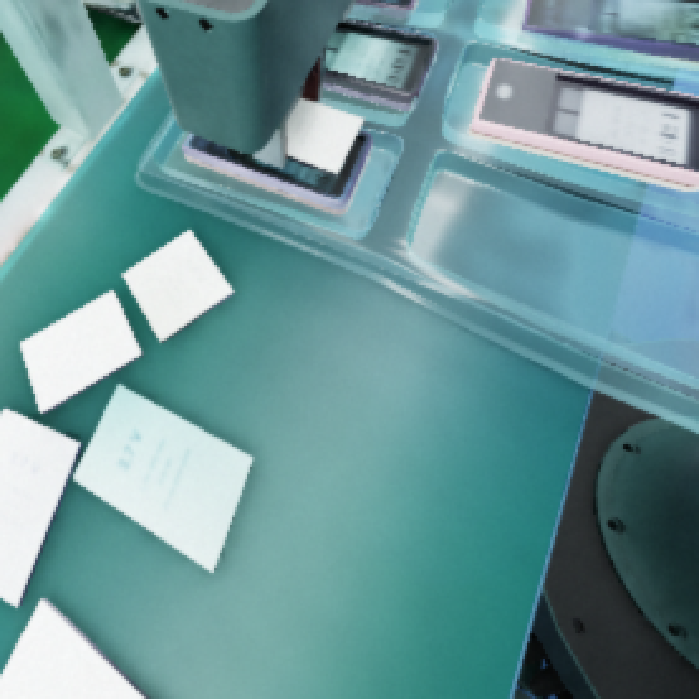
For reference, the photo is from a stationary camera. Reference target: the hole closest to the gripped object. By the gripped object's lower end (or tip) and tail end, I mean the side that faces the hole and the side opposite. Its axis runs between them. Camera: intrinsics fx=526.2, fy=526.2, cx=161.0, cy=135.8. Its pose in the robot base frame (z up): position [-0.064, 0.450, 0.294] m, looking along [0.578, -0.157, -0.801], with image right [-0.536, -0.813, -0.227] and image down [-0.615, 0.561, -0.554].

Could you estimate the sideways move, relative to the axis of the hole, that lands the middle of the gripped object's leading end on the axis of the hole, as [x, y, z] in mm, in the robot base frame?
[-5.5, 4.3, 0.0]

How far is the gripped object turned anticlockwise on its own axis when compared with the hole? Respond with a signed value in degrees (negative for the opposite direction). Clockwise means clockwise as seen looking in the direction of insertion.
-2

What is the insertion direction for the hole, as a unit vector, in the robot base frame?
[0.00, 0.00, -1.00]

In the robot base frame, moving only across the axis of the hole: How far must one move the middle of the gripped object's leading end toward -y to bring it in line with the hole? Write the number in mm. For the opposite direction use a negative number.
-4.3

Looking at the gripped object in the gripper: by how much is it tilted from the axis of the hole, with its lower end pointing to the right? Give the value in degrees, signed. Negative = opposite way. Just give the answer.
-2

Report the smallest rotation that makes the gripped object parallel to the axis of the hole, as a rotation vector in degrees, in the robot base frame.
[-2, 0, 0]

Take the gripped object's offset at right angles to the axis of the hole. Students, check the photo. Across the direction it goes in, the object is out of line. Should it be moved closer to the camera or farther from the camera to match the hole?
Closer

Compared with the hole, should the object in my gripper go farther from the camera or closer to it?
It should go closer to the camera.
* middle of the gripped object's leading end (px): (295, 130)
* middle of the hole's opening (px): (296, 147)
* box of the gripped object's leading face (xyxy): [229, 89, 364, 178]
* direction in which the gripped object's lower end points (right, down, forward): [0.20, 0.58, 0.79]

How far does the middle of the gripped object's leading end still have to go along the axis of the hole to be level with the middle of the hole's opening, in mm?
Can't tell exactly from this far: roughly 0 to 25 mm. A closer look would help.
